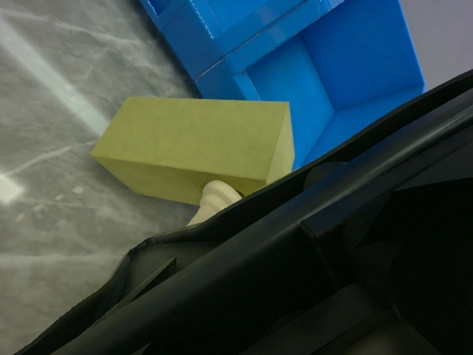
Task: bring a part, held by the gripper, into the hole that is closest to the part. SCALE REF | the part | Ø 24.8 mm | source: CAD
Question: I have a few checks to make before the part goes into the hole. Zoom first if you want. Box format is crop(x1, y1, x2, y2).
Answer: crop(170, 120, 310, 260)
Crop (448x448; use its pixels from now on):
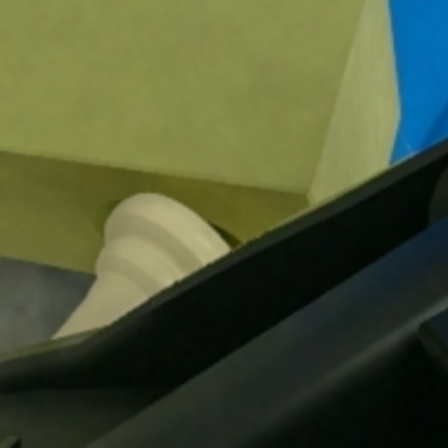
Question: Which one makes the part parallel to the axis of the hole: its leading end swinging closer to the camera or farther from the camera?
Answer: closer
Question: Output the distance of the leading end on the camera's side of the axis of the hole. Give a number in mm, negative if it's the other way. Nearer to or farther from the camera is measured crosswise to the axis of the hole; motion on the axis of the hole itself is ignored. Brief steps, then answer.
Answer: Leading end at (187,261), hole at (173,245)
Gap along the axis ≈ 6.4 mm
Pushed straight in, it lands at (201,222)
Its miss has a component of 30.4 px closer to the camera
Scale that way ≈ 2.54 px/mm
Offset = 30.4 / 2.54 = 12.0 mm
=> 12.0
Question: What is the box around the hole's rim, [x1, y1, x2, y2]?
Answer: [91, 200, 257, 284]
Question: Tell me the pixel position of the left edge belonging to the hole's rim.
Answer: (91,216)
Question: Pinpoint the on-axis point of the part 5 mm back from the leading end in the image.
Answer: (164,283)
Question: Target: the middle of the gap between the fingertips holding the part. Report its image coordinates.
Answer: (23,400)
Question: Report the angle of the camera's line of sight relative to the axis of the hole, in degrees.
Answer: 69
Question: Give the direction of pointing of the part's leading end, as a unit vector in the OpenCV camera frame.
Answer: [0.64, -0.56, 0.52]
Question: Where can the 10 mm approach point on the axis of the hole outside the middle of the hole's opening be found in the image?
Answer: (153,302)
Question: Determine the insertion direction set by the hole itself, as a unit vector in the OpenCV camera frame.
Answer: [0.29, -0.85, 0.44]
